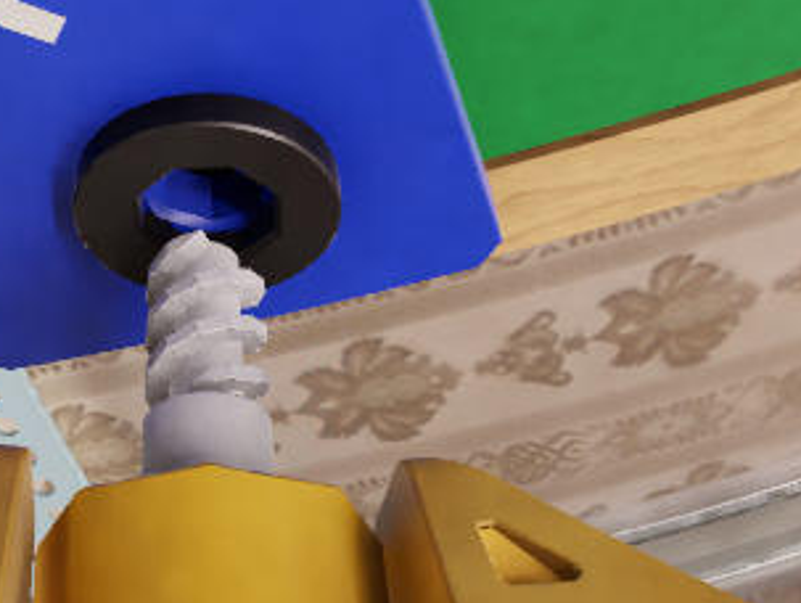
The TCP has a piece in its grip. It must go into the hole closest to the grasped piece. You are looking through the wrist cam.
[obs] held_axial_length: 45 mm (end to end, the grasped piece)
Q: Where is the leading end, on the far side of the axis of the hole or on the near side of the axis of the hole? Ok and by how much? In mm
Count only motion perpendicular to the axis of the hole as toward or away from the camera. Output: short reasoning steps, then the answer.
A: Leading end at (204, 260), hole at (207, 218)
Gap along the axis ≈ 2.7 mm
Pushed straight in, it lands at (204, 237)
Its miss has a component of 19.4 px to the far side
Scale that way ≈ 7.17 px/mm
Offset = 19.4 / 7.17 = 2.7 mm
So: 2.7 mm to the far side

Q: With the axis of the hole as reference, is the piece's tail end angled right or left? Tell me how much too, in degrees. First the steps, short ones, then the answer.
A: Leading end at (204, 260)
30 mm back along its center line: (209, 563)
If it were straight, that would be at (205, 565)
The difference has a component of 4.3 px right
At about 13.5 px/mm, that's 4.3 / 13.5 = 0.3 mm
Its tail end leans asin(0.3 / 30) = 1° that way, so its leading end points left
So: 1° right

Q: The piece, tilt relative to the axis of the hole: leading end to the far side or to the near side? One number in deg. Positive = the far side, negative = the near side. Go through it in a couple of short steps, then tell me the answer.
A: If it were straight, the piece would be seen about 51° from end-on
It's seen about 51° from end-on
Its tail end leans 51 - 51 = 0°
So: 0

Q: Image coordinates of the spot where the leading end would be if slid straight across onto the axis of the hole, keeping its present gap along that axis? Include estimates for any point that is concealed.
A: (207, 241)
